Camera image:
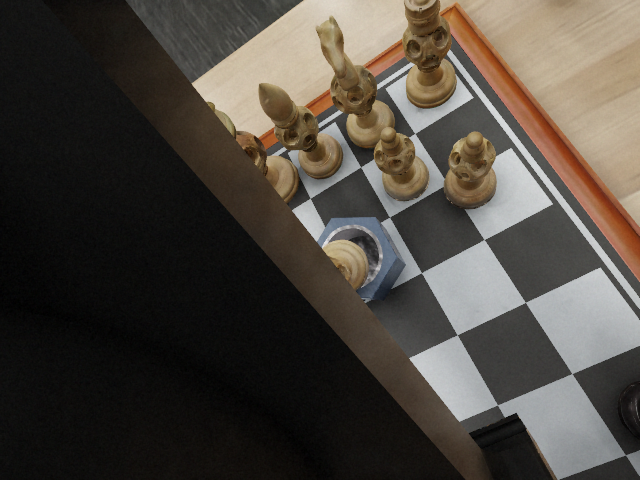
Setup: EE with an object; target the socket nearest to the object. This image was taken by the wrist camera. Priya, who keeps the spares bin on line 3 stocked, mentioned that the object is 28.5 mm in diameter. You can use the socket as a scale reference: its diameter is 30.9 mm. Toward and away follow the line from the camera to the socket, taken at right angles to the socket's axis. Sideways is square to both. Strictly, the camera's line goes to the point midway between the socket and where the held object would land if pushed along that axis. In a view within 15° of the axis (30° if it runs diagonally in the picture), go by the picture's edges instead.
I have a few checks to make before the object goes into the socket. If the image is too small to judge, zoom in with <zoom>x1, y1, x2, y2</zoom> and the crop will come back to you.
<zoom>310, 170, 440, 300</zoom>
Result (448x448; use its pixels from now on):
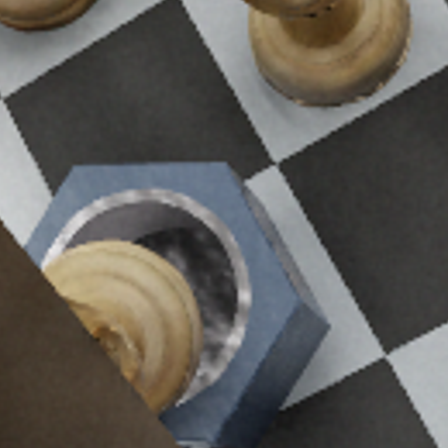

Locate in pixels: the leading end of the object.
[111, 333]

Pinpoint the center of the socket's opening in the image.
[140, 298]

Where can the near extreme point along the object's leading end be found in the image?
[199, 370]

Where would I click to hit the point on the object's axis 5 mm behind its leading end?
[105, 338]

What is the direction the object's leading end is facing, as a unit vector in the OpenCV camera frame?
[0.23, -0.07, 0.97]

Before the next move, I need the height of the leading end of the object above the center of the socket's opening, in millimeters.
5.1 mm

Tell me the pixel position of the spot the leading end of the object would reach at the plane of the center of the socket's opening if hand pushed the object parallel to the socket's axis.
[120, 337]

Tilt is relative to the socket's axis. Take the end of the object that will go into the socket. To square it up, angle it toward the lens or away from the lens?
Toward the lens

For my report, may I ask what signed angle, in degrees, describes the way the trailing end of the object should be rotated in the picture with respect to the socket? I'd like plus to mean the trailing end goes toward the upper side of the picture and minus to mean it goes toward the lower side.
+10°

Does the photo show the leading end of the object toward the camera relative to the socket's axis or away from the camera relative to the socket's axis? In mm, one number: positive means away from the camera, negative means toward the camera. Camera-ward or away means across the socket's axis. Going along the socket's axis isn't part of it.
0.3
